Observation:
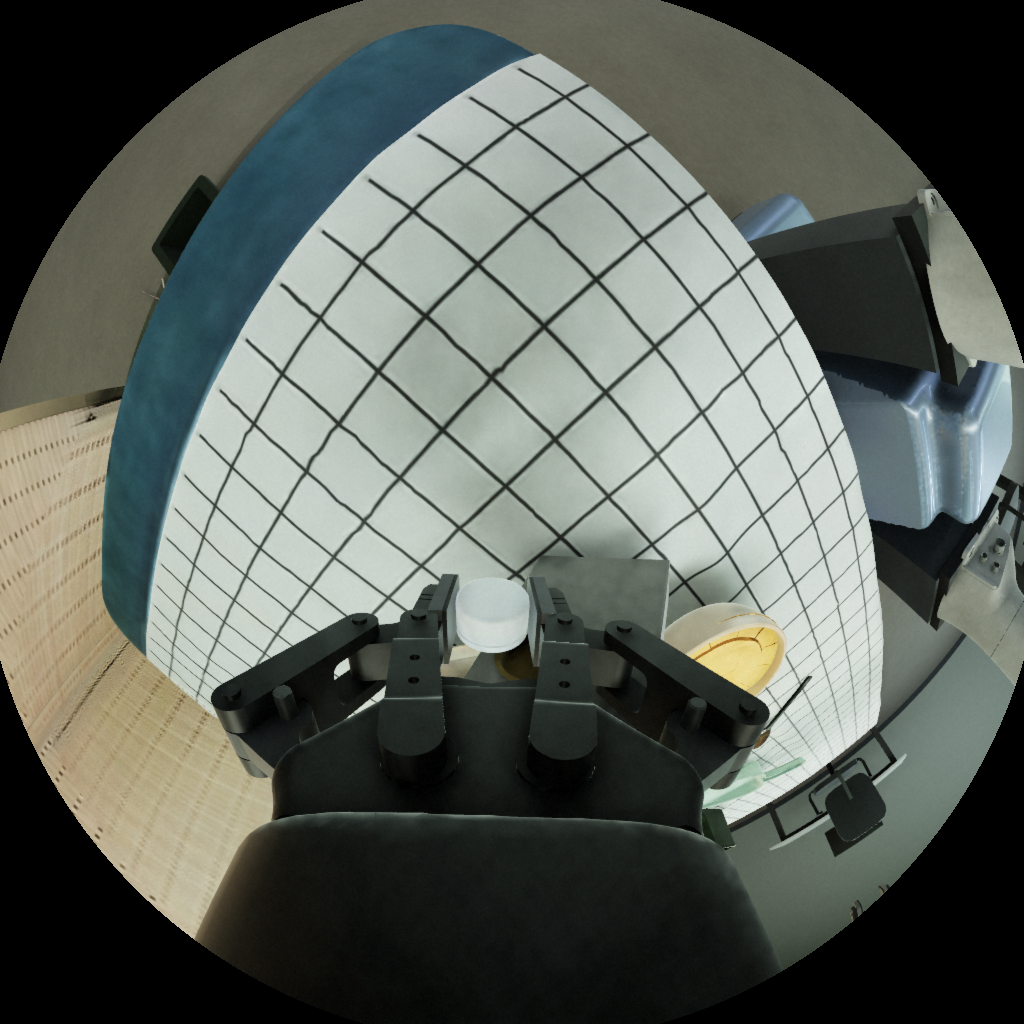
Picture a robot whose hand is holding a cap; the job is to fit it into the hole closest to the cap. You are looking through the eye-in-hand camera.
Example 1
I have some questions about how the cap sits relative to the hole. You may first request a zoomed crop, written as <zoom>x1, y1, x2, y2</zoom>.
<zoom>420, 530, 650, 760</zoom>
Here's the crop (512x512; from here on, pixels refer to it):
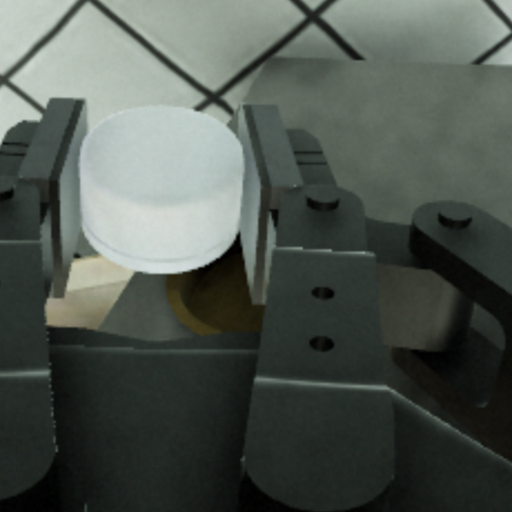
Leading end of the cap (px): (160, 216)
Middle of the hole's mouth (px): (259, 269)
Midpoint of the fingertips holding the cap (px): (162, 161)
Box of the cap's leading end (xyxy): [81, 167, 239, 274]
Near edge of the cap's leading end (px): (173, 273)
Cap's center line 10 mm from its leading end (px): (161, 178)
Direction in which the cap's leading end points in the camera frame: [-0.05, 0.91, 0.42]
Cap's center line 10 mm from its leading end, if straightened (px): (147, 178)
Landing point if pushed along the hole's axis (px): (178, 268)
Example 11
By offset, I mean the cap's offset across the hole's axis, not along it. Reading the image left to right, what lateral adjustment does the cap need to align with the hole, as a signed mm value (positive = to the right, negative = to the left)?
+15.5 mm
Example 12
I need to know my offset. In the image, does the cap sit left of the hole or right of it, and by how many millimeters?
Left of it, 15.5 mm
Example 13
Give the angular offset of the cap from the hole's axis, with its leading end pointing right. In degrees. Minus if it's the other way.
-15
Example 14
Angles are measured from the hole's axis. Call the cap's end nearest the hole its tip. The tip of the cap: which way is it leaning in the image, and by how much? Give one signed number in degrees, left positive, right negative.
15°
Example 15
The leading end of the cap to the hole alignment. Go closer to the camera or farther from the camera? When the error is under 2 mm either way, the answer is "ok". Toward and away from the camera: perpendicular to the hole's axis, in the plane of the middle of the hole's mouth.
Closer
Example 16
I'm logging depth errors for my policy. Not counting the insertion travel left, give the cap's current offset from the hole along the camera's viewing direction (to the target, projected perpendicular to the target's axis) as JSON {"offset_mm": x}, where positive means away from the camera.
{"offset_mm": 6.8}
